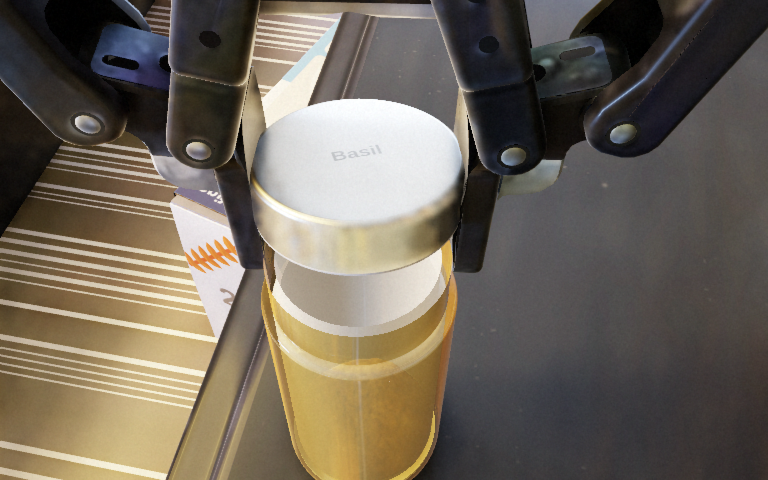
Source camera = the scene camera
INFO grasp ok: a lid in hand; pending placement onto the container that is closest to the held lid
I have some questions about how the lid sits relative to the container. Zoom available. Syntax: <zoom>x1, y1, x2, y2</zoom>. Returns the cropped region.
<zoom>130, 50, 560, 480</zoom>
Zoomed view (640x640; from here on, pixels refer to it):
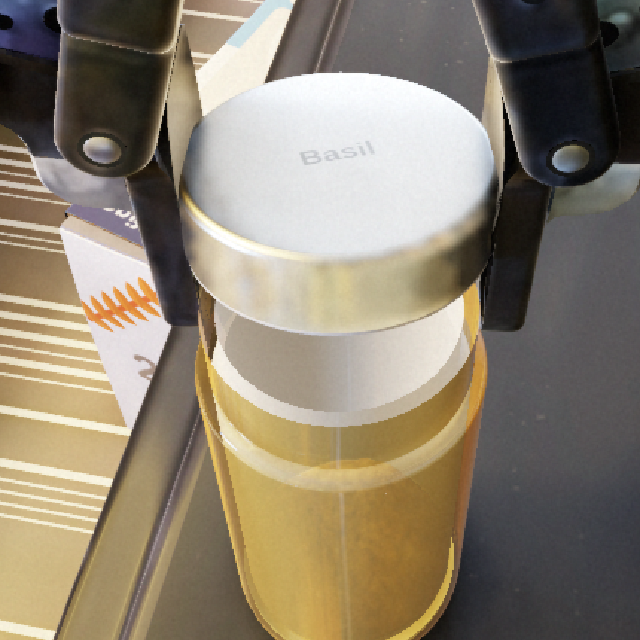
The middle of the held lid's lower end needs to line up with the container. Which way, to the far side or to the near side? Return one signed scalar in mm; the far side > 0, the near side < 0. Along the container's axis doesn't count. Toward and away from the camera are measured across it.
-11.4
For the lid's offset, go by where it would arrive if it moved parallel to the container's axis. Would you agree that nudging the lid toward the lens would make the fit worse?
No
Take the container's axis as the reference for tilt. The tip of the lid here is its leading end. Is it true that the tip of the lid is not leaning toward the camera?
No
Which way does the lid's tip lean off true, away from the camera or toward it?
Toward
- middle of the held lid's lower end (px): (339, 229)
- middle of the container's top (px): (341, 351)
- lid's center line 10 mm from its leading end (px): (337, 173)
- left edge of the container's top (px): (197, 357)
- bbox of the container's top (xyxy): [198, 243, 483, 477]
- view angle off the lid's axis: 51.0°
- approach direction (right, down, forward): [0.00, 0.62, 0.79]
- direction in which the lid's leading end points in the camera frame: [0.00, 0.75, 0.67]
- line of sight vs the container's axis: 34.5°
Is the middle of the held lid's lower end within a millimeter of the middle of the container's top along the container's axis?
no
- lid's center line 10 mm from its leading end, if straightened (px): (337, 181)
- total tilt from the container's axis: 10.2°
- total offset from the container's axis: 11.5 mm
